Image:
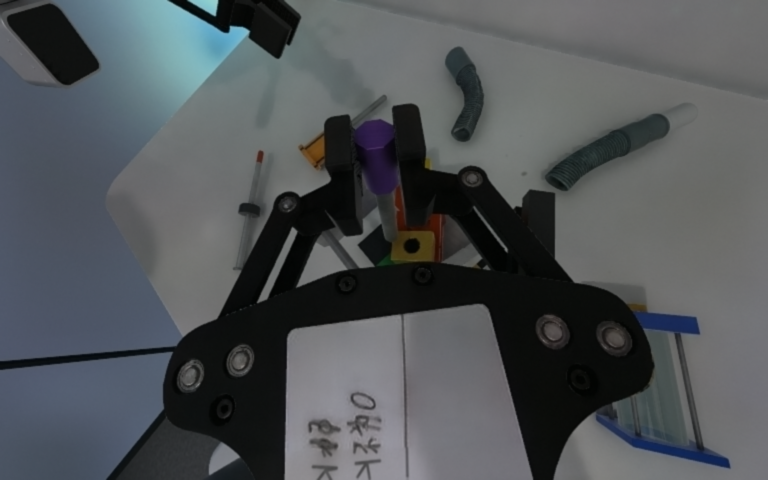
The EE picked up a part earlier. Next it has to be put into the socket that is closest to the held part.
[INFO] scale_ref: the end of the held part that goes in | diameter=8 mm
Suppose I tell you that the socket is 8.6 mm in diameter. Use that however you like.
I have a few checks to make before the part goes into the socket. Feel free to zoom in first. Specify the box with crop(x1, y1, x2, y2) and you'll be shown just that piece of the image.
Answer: crop(340, 200, 440, 300)
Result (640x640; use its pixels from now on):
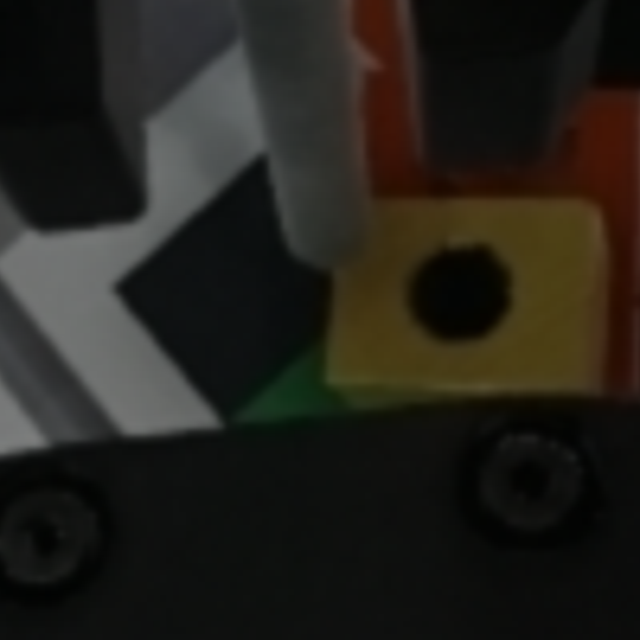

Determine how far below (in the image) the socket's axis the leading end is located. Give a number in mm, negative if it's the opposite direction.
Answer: -4.2

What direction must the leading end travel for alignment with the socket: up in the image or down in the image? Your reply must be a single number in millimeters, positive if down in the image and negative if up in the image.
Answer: 4.2

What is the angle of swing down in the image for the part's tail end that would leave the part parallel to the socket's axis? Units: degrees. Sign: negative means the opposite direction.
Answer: 8

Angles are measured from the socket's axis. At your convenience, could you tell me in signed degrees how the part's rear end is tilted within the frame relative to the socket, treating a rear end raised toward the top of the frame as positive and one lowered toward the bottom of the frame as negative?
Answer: +8°

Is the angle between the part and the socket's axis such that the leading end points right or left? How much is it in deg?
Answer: 10 deg left

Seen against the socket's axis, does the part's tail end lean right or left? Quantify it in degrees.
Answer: 10 deg right

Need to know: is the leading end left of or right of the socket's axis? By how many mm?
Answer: 11.1 mm left
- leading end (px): (332, 247)
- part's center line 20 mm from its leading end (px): (313, 139)
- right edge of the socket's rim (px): (507, 288)
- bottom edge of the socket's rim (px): (460, 339)
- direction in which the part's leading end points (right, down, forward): [0.10, 0.43, 0.89]
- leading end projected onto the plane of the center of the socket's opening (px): (341, 258)
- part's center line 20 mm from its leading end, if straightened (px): (272, 171)
